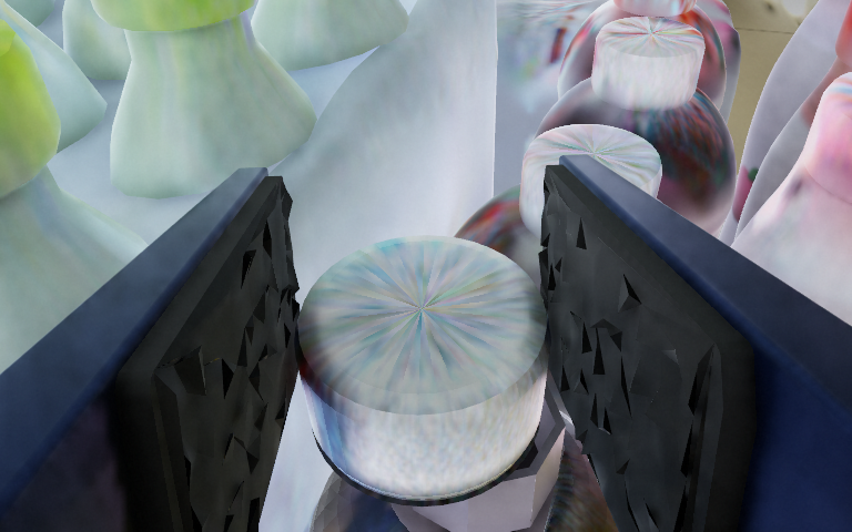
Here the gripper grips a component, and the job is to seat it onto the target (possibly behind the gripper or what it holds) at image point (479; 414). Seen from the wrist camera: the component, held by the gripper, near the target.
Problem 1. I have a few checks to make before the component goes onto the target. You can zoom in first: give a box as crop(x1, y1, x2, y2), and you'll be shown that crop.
crop(150, 42, 640, 532)
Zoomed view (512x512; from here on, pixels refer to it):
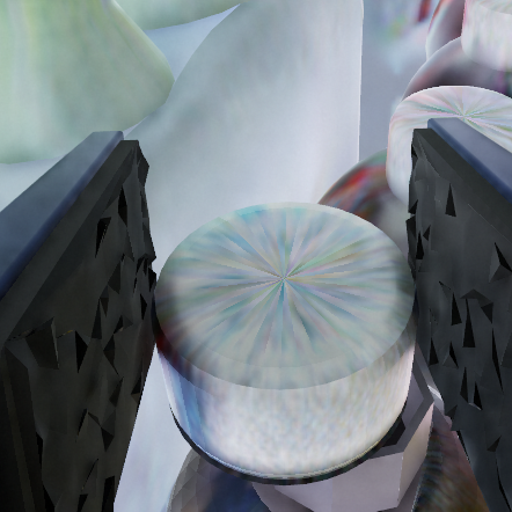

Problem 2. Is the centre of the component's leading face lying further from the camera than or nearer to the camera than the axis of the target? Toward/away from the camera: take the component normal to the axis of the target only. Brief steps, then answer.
Lower end at (287, 375), target at (343, 389)
Gap along the axis ≈ 11.6 mm
Pushed straight on, it lands at (291, 426)
Its miss has a component of 36.9 px nearer to the camera
Scale that way ≈ 5.63 px/mm
Offset = 36.9 / 5.63 = 6.6 mm
=> Nearer

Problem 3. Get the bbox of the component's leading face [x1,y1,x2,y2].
[168, 289, 408, 485]

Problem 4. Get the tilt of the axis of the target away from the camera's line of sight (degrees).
38 degrees

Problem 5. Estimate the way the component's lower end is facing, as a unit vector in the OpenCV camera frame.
[0.03, 0.75, 0.67]

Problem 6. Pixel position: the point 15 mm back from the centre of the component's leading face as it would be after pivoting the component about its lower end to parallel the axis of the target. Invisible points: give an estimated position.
(283, 296)
